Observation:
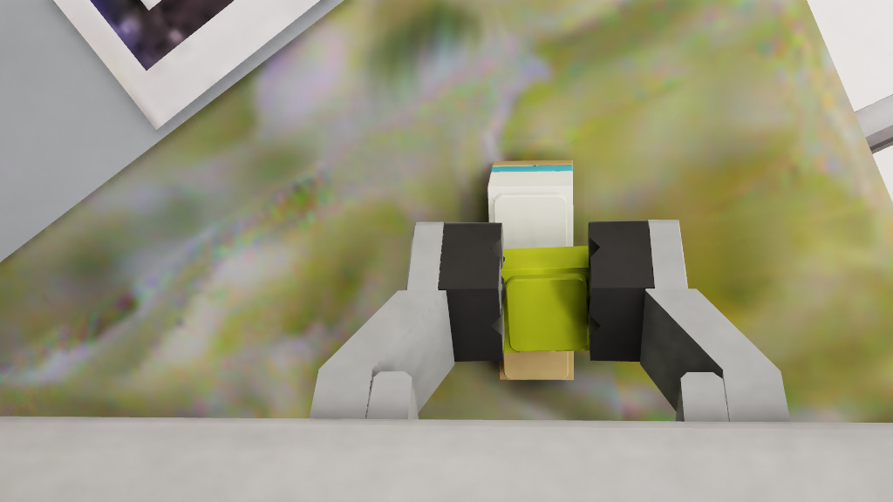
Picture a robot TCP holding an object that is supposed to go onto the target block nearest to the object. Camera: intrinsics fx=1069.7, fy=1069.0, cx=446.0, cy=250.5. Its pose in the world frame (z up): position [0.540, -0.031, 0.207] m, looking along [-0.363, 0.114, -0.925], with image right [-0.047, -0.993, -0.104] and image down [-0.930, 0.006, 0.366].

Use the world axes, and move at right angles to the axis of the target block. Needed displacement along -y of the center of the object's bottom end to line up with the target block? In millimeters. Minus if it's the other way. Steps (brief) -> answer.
Move right ≈ -3.5 mm, along [-0.07, -1.00, 0.00]
Move farther from the camera ≈ -2.7 mm, along [-1.00, 0.07, 0.00]
y: -3.5 × -1.0 + -2.7 × 0.07 = 3.3 mm
Answer: -3.3
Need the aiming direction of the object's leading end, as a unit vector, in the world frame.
[0.01, 0.01, -1.00]
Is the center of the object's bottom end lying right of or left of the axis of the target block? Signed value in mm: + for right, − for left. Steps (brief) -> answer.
Leading end at (547, 287), target block at (530, 250)
Gap along the axis ≈ 10.9 mm
Pushed straight on, it lands at (548, 264)
Its miss has a component of 18.7 px right
Scale that way ≈ 5.35 px/mm
Offset = 18.7 / 5.35 = 3.5 mm
Answer: 3.5
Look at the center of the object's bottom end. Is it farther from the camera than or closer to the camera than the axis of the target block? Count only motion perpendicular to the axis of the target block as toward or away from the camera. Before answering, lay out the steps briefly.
Leading end at (547, 287), target block at (530, 250)
Gap along the axis ≈ 10.9 mm
Pushed straight on, it lands at (548, 264)
Its miss has a component of 13.3 px farther from the camera
Scale that way ≈ 4.94 px/mm
Offset = 13.3 / 4.94 = 2.7 mm
Answer: Farther
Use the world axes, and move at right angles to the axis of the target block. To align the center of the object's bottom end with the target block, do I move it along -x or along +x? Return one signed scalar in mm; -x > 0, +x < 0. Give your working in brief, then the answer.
Move right ≈ -3.5 mm, along [-0.07, -1.00, 0.00]
Move farther from the camera ≈ -2.7 mm, along [-1.00, 0.07, 0.00]
x: -3.5 × -0.07 + -2.7 × -1.0 = 2.9 mm
Answer: -2.9
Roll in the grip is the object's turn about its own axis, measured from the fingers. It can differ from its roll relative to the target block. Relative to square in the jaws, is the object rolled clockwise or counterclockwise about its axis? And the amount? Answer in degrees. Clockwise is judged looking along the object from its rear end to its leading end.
2 degrees counterclockwise
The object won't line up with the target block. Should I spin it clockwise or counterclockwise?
Spin it 2° clockwise.
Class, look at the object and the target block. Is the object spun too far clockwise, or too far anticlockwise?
anticlockwise
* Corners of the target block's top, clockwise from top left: (492, 195), (567, 194), (568, 303), (496, 303)
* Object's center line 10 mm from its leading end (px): (547, 311)
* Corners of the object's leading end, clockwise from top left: (501, 248), (591, 245), (593, 326), (506, 328)
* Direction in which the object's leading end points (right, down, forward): [0.09, -0.38, 0.92]
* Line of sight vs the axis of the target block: 22 degrees
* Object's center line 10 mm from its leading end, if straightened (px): (546, 311)
